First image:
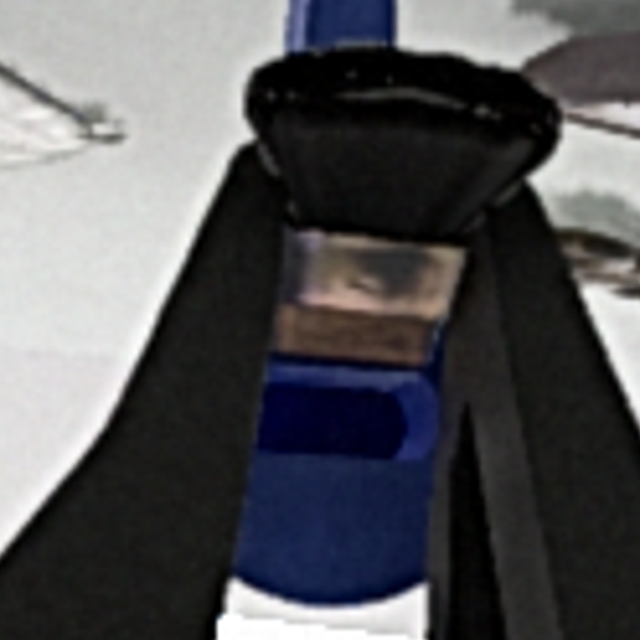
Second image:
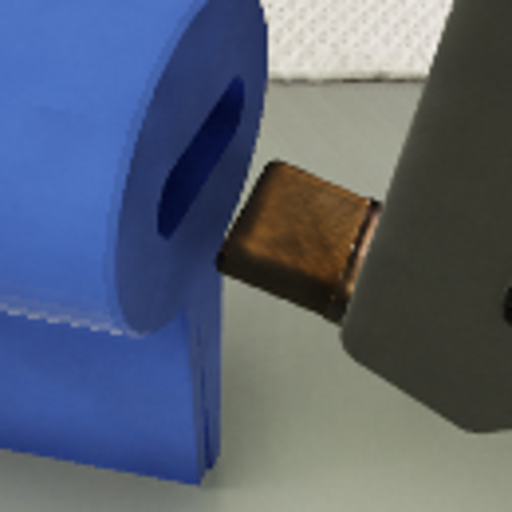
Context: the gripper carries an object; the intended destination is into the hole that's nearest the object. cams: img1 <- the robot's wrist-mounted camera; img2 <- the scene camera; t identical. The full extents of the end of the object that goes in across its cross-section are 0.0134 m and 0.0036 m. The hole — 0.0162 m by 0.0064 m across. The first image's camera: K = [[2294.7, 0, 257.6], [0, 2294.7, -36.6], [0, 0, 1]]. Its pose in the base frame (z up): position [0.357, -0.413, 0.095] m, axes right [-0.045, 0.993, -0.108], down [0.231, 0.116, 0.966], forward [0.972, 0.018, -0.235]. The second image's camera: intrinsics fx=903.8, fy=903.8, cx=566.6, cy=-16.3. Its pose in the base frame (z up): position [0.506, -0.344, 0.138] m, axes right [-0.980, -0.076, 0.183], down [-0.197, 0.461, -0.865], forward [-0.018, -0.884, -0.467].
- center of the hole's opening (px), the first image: [333, 411]
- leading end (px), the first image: [349, 343]
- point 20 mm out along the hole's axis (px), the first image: [356, 398]
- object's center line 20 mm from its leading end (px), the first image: [376, 226]
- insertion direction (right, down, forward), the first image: [-0.04, 0.23, 0.97]
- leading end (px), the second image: [241, 208]
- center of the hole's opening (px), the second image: [205, 152]
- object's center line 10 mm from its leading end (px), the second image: [351, 256]
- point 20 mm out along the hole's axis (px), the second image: [447, 199]
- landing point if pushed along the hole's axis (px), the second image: [202, 201]
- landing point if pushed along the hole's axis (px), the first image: [346, 346]

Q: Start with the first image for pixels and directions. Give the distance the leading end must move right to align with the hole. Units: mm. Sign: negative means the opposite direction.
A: -1.0

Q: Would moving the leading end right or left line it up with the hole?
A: left

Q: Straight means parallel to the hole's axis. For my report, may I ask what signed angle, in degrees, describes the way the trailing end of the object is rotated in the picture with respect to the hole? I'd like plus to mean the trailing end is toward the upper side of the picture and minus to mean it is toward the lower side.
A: +19°

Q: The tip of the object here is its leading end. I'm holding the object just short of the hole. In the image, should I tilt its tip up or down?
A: Up

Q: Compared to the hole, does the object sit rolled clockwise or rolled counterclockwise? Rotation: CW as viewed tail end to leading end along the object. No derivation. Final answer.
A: clockwise

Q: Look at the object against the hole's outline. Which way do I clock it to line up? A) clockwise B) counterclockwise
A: B

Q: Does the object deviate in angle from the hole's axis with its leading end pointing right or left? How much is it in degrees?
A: 1° left

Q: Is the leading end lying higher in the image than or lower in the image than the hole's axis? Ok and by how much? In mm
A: 4.8 mm higher

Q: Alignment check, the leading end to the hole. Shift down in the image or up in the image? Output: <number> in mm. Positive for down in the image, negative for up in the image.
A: 4.8

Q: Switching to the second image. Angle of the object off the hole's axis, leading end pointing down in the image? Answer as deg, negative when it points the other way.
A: -12

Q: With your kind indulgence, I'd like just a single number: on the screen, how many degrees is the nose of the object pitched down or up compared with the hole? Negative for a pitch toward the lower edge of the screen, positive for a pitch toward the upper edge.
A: +12°
